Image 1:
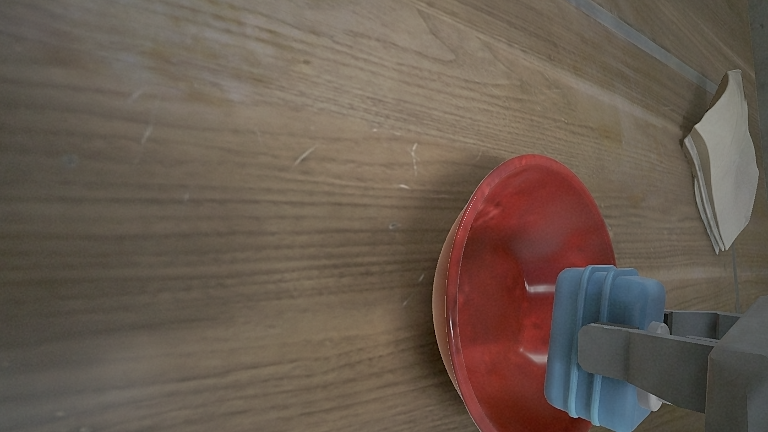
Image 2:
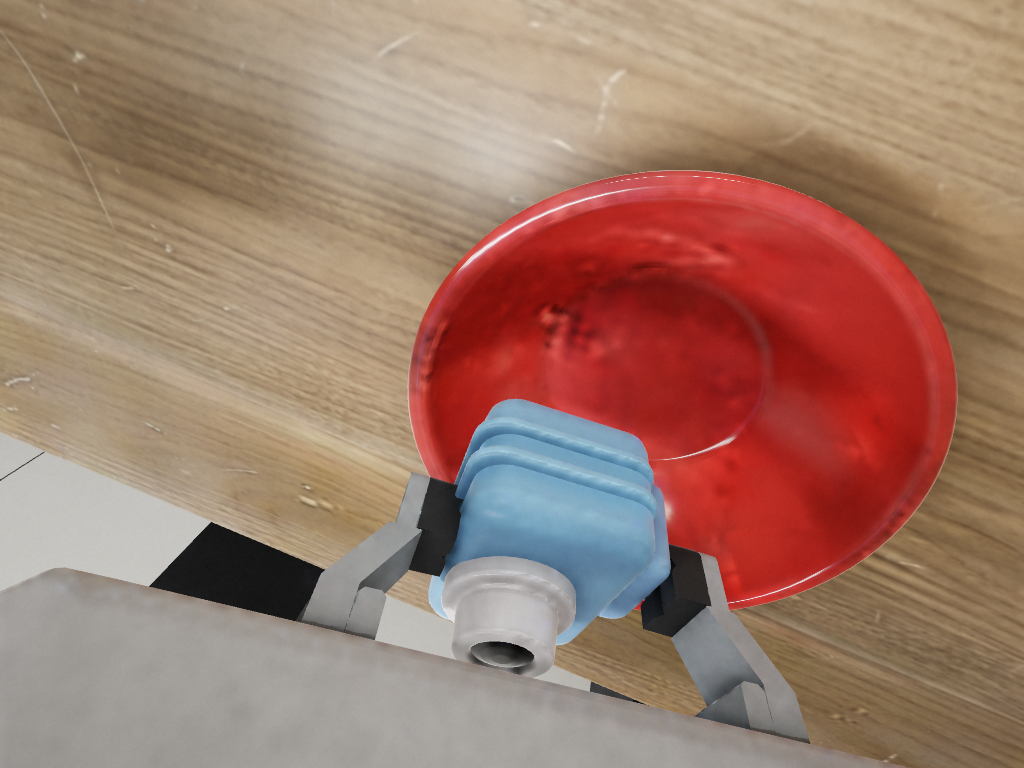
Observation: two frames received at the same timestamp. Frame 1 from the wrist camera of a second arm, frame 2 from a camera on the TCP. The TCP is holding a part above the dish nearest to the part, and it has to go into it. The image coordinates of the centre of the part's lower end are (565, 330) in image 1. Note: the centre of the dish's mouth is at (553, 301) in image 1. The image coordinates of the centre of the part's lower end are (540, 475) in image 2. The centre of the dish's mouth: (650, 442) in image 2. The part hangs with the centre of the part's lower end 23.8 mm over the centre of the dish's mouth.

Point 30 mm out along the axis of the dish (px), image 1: (607, 305)
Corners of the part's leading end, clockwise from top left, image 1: (554, 269), (587, 268), (574, 383), (540, 403)
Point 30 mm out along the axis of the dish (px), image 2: (650, 506)
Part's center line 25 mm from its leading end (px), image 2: (533, 551)
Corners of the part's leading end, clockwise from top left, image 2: (501, 388), (650, 434), (568, 542), (450, 509)
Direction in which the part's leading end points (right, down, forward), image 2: [0.11, -0.67, 0.74]
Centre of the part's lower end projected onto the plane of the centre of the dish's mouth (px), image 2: (551, 430)
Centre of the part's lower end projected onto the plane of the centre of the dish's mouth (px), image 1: (521, 326)

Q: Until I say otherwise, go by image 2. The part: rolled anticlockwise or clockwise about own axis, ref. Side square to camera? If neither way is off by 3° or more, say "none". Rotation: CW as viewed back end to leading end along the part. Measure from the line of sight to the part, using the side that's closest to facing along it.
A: Clockwise

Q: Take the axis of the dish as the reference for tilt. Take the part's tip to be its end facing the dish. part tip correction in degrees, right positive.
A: 6

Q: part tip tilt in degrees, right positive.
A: -6

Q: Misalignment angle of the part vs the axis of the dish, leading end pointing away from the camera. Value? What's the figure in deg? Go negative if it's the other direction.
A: -12

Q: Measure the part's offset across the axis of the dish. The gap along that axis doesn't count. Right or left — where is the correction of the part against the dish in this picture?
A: Right

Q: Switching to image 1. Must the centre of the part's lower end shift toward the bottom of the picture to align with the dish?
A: No
